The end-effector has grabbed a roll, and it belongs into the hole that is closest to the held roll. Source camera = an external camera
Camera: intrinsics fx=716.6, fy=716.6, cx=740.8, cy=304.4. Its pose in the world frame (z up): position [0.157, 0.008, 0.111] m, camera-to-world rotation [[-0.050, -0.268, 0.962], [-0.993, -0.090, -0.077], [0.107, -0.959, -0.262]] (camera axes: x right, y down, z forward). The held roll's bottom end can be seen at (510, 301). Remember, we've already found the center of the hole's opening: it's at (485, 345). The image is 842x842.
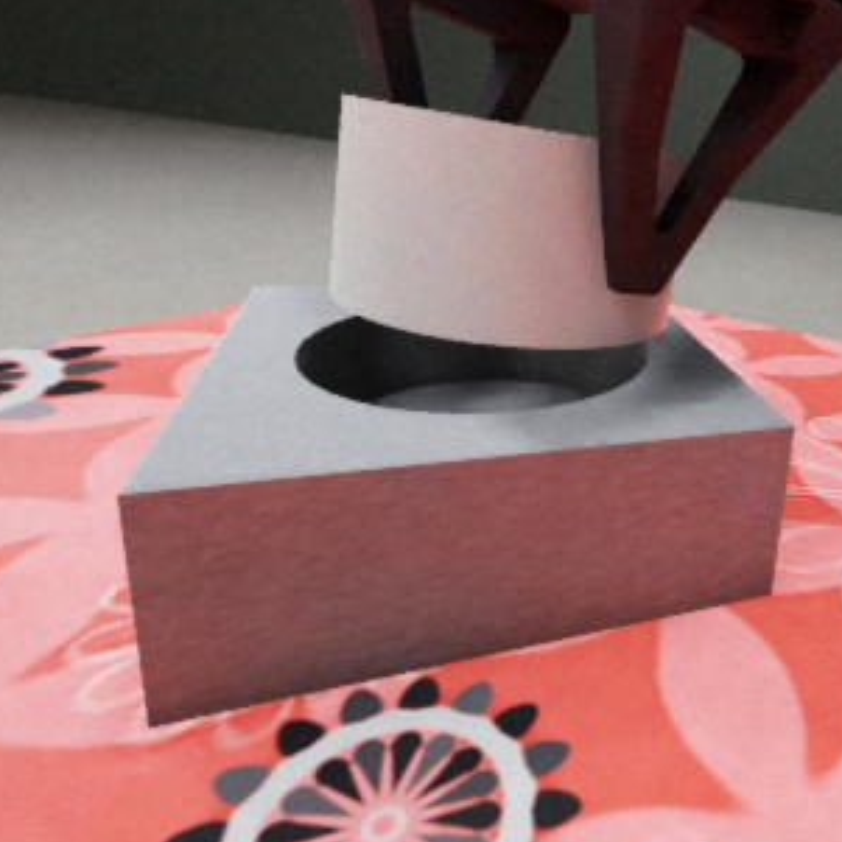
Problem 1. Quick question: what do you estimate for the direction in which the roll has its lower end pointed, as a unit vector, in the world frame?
[-0.07, 0.07, -1.00]
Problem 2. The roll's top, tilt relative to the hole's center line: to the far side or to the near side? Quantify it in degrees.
Far side, 2.7 degrees
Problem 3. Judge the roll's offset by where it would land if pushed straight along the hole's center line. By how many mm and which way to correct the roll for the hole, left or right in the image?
6 mm left
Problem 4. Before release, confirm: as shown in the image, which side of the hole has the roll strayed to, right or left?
Right
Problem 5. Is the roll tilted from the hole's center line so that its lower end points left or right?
Left
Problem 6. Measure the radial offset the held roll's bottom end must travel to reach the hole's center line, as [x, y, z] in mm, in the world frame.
[-5.1, 4.8, 0.0]
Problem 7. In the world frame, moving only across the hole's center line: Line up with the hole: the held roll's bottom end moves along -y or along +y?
+y
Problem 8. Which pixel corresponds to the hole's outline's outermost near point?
(481, 413)
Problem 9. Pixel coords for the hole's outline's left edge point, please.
(299, 345)
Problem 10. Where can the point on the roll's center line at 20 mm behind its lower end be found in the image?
(519, 226)
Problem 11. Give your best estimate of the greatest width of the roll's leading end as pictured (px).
337 px
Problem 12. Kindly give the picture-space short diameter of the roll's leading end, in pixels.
75 px
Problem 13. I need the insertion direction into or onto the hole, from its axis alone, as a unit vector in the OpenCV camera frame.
[-0.11, 0.96, 0.26]
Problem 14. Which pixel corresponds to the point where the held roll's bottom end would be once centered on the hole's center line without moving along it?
(486, 304)
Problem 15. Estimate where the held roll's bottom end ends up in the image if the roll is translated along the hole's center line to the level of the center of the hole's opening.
(509, 340)
